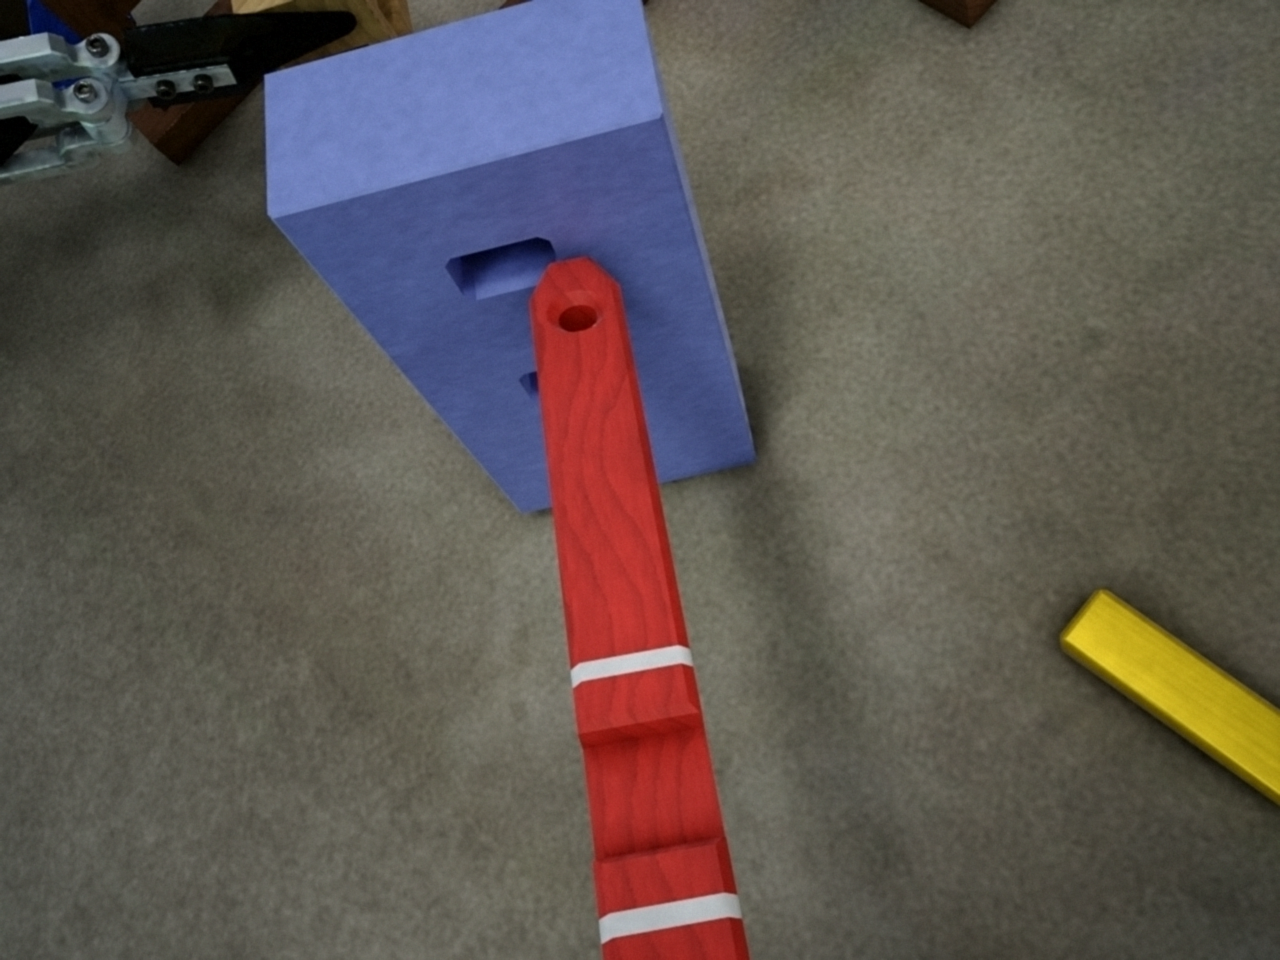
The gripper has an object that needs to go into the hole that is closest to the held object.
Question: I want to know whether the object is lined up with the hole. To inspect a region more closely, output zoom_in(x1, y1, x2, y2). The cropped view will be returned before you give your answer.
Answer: zoom_in(380, 130, 790, 540)
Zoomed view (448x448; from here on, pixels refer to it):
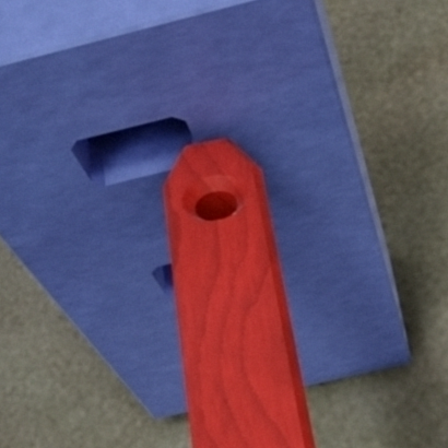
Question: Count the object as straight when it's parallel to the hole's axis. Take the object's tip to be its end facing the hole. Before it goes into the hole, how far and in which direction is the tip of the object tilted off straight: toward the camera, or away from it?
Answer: 16° away from the camera
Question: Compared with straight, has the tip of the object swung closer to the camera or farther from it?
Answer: farther
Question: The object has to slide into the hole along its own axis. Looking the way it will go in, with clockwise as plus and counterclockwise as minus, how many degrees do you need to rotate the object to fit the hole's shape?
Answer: -7°
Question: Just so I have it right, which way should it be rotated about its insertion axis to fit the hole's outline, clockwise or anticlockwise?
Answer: Anticlockwise
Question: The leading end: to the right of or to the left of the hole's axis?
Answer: right
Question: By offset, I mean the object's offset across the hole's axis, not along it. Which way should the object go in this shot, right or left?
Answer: It should go left.
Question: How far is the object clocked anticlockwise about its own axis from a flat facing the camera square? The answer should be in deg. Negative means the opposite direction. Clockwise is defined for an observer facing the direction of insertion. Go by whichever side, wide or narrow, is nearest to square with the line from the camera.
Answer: 2
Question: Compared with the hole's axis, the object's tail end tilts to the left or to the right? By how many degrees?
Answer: 0 deg
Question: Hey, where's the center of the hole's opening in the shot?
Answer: (137, 152)
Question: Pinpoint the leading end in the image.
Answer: (210, 161)
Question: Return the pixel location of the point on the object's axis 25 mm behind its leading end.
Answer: (224, 253)
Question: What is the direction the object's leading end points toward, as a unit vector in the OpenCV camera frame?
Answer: [-0.14, -0.75, 0.64]
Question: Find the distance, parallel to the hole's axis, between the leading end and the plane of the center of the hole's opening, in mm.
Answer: 4.0 mm
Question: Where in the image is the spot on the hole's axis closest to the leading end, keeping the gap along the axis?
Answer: (139, 170)
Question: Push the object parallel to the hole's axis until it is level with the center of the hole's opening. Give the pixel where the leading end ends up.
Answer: (207, 143)
